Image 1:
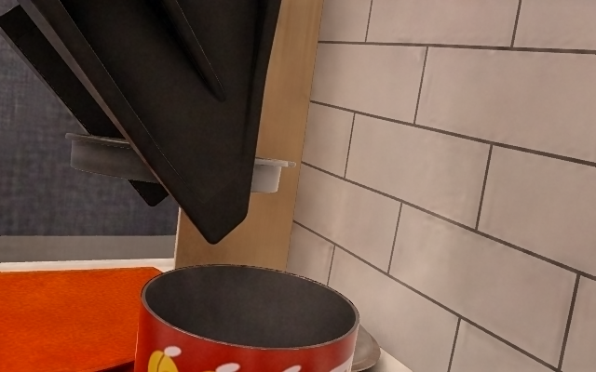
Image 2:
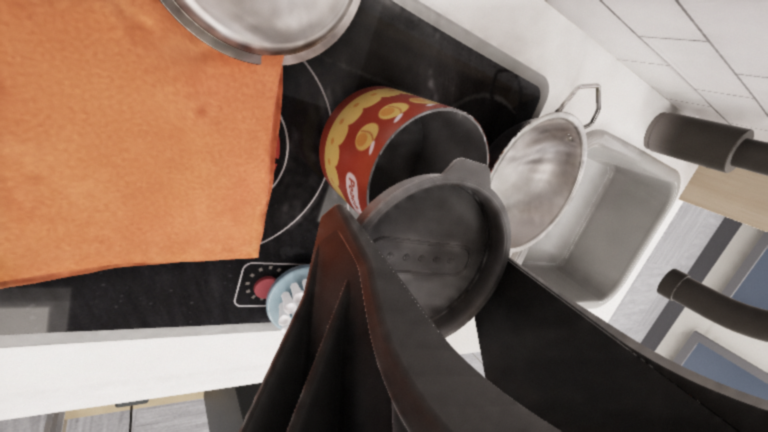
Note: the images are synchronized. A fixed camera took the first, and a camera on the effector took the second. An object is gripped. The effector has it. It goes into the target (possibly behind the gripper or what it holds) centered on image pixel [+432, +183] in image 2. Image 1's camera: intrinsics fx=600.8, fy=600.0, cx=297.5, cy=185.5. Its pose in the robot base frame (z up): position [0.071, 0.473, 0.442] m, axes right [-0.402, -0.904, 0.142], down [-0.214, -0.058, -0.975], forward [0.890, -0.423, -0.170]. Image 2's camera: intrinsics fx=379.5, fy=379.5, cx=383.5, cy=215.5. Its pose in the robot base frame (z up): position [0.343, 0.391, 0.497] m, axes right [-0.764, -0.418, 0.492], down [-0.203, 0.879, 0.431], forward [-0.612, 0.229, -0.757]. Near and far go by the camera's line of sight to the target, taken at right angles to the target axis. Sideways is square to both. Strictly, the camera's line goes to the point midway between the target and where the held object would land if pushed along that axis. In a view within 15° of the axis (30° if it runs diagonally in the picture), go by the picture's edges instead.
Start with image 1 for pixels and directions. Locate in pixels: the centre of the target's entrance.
(252, 300)
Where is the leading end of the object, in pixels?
(177, 180)
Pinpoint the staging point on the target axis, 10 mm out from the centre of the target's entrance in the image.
(256, 268)
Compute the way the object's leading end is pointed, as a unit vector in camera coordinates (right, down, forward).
[-0.13, 0.99, 0.05]
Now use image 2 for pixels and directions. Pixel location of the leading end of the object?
(419, 256)
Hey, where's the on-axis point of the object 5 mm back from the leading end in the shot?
(426, 262)
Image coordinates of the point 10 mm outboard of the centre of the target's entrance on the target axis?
(446, 191)
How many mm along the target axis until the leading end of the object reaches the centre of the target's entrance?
31.3 mm
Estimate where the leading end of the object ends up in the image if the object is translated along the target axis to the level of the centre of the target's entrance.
(377, 217)
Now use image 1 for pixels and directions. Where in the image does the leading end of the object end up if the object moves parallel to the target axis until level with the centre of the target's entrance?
(166, 277)
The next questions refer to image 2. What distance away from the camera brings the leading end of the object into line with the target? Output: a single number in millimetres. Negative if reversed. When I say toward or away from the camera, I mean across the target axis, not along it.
13.3
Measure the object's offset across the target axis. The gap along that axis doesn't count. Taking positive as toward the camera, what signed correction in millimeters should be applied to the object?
-13.3 mm
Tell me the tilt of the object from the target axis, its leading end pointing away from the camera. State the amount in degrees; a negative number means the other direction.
7
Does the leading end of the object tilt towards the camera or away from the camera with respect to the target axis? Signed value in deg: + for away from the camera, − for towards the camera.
7
